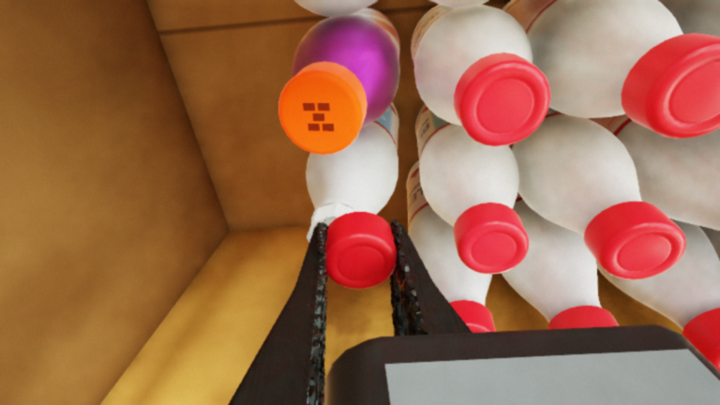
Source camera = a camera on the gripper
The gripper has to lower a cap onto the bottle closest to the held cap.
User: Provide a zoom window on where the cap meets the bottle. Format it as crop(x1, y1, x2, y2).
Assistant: crop(280, 170, 450, 340)
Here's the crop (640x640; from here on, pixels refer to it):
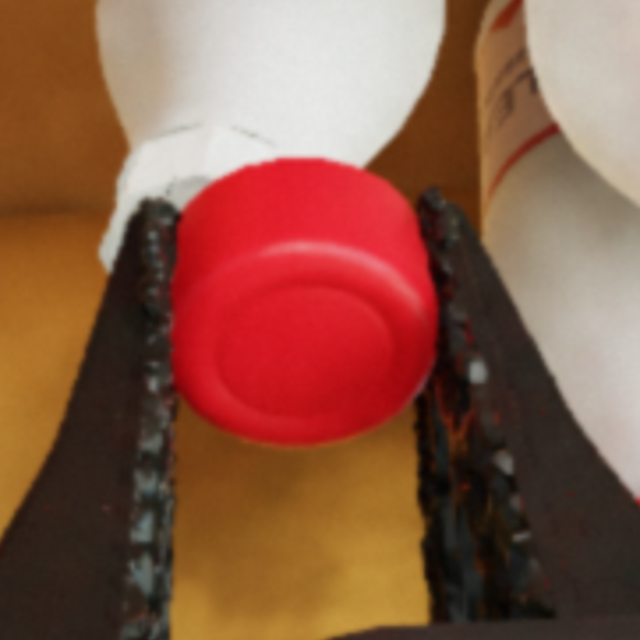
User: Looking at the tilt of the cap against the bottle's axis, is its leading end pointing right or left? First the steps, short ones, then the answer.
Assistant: Leading end at [295, 266]
10 mm back along its center line: [301, 327]
If it were straight, that would be at [284, 325]
The difference has a component of 16.2 px right
At about 9.64 px/mm, that's 16.2 / 9.64 = 1.7 mm
Its tail end leans asin(1.7 / 10) = 10° that way, so its leading end points left
Answer: Left
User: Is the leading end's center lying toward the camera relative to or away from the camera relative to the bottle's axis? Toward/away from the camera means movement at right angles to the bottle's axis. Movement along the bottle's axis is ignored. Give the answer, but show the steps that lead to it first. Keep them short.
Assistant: Leading end at [295, 266], bottle at [202, 261]
Gap along the axis ≈ 3.1 mm
Pushed straight on, it lands at [297, 249]
Its miss has a component of 32.7 px toward the camera
Scale that way ≈ 6.93 px/mm
Offset = 32.7 / 6.93 = 4.7 mm
Answer: Toward
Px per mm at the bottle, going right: 8.8
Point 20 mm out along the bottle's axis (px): [168, 383]
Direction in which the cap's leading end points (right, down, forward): [-0.07, -0.54, 0.84]
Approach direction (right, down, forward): [0.10, -0.52, 0.85]
